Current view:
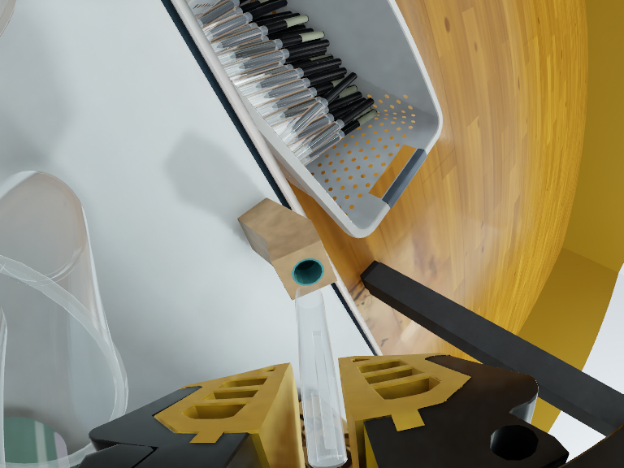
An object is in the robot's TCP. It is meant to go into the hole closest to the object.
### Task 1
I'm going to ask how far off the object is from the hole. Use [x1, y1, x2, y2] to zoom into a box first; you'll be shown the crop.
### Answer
[240, 230, 370, 360]
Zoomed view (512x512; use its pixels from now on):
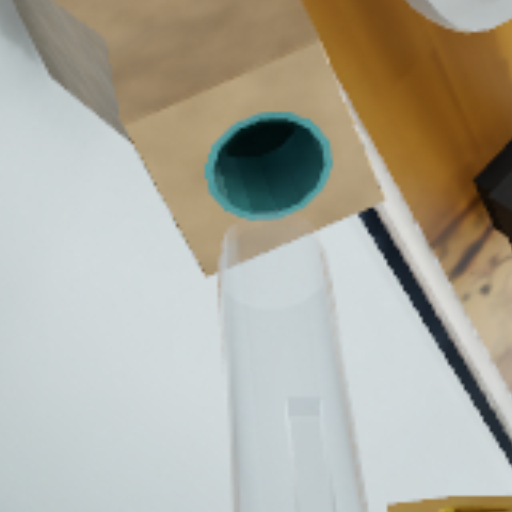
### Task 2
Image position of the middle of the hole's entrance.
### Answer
(269, 167)
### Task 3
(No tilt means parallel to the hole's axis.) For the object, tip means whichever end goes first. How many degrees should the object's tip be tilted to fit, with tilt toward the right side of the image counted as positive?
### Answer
-7.6°
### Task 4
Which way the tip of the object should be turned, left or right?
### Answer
It should be turned to the left.
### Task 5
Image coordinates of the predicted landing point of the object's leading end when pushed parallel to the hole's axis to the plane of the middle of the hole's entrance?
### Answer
(254, 198)
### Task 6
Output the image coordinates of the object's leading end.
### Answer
(271, 250)
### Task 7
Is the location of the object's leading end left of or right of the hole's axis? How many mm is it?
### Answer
2.7 mm left
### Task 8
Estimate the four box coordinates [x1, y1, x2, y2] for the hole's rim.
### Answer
[213, 119, 323, 213]
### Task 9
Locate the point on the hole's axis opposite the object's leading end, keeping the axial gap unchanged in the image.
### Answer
(287, 217)
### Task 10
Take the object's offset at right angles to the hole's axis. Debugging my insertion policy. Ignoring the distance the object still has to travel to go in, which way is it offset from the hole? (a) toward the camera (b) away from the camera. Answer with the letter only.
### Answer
b
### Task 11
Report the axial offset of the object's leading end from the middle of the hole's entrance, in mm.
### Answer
9.7
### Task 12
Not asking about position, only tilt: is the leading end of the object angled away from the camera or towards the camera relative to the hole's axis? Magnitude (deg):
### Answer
0.4 deg towards
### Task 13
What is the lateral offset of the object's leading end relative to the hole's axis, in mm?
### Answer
4.3
